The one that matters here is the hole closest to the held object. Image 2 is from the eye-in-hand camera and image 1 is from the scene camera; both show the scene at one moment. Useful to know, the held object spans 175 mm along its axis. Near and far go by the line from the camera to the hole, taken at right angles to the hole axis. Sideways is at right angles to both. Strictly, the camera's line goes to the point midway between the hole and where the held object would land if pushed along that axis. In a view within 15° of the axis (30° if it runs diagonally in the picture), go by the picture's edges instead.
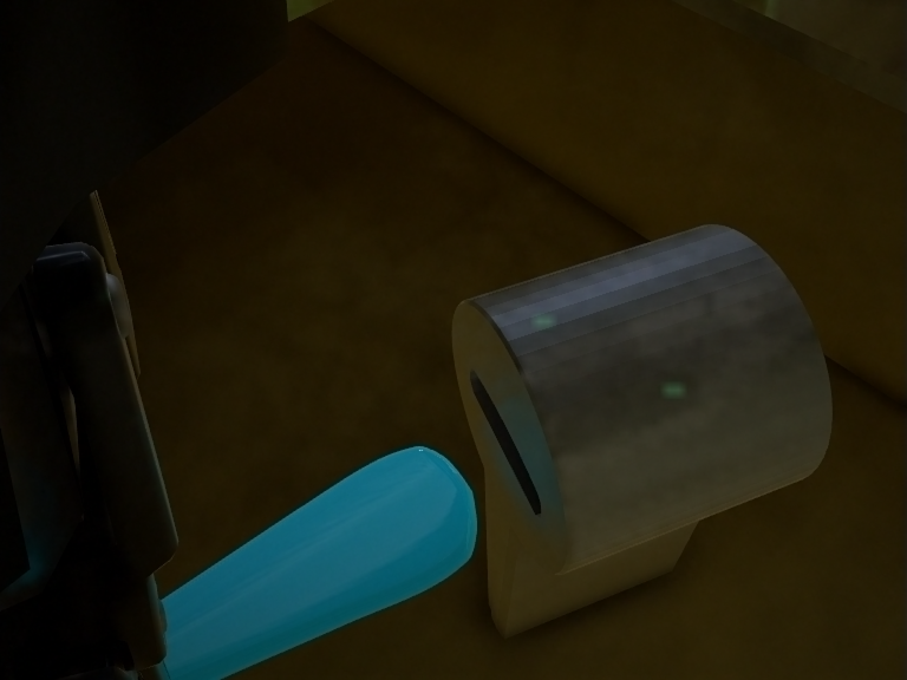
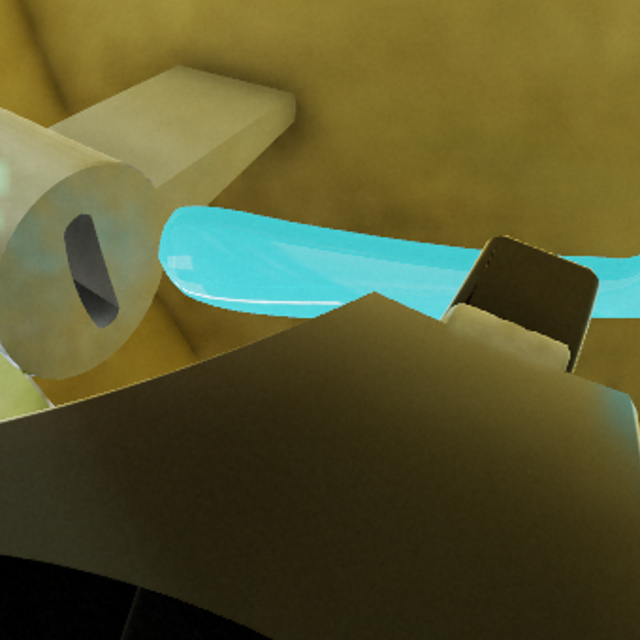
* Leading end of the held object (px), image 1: (467, 485)
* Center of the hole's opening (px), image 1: (503, 437)
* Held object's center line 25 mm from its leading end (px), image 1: (343, 552)
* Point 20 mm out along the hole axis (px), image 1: (387, 478)
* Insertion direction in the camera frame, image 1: [0.93, -0.30, 0.22]
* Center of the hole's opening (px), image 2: (91, 277)
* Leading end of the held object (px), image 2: (163, 252)
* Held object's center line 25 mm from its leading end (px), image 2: (282, 271)
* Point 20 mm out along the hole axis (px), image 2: (169, 323)
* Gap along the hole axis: 5.7 mm
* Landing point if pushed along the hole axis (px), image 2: (142, 242)
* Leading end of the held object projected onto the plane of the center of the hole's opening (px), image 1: (497, 474)

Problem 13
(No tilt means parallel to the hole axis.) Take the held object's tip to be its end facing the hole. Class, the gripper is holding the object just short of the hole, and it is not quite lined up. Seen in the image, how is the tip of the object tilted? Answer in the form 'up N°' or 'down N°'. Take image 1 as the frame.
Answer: up 9°

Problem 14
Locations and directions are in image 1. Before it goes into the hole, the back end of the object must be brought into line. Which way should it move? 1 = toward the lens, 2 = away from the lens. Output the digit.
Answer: 1

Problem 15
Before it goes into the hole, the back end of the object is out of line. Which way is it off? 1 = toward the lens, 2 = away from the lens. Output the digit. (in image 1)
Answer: 2

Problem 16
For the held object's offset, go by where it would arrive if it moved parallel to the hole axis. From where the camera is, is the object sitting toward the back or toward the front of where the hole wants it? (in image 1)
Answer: back

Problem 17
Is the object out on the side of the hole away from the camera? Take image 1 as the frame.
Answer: Yes

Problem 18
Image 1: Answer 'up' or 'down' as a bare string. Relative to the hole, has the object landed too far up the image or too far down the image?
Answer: down

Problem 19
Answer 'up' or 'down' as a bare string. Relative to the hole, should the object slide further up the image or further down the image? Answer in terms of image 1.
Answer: up

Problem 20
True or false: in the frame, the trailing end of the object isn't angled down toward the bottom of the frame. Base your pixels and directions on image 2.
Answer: True

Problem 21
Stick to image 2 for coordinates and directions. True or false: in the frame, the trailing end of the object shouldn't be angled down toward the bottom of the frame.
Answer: False
